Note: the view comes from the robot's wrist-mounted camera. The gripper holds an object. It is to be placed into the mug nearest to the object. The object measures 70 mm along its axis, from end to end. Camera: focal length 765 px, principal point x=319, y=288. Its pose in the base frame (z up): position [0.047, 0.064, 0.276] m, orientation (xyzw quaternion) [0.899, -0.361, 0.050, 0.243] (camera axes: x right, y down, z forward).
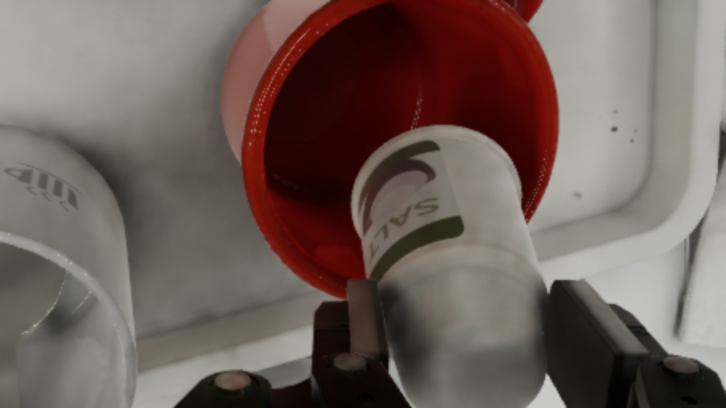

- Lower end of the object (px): x=434, y=200
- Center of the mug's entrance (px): x=410, y=156
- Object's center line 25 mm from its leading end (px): x=447, y=255
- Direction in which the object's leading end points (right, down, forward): [0.00, -0.62, 0.78]
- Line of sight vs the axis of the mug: 27 deg
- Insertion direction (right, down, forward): [-0.27, -0.40, 0.88]
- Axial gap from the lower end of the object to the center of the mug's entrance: 0.008 m
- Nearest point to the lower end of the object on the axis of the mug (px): x=421, y=163
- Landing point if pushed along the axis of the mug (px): x=423, y=192

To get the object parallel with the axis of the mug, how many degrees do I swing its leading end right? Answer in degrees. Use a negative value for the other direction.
-15

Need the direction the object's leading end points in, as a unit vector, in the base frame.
[0.35, 0.01, -0.94]

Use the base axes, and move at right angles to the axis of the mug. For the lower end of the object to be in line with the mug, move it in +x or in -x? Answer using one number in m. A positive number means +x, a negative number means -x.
0.003

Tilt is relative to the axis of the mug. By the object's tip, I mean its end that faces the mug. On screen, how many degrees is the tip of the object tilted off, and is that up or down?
14°, up

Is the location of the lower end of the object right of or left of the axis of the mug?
Right

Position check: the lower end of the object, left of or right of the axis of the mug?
Right

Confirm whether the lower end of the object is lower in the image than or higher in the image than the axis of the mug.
Lower

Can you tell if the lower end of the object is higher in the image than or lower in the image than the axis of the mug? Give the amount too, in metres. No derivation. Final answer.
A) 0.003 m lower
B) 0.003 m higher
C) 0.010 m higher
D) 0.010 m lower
D

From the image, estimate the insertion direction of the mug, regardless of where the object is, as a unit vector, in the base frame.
[0.00, 0.00, -1.00]

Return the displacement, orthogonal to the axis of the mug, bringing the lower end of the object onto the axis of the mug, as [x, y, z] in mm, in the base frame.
[3.3, 10.9, 0.0]
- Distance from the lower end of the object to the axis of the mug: 0.011 m
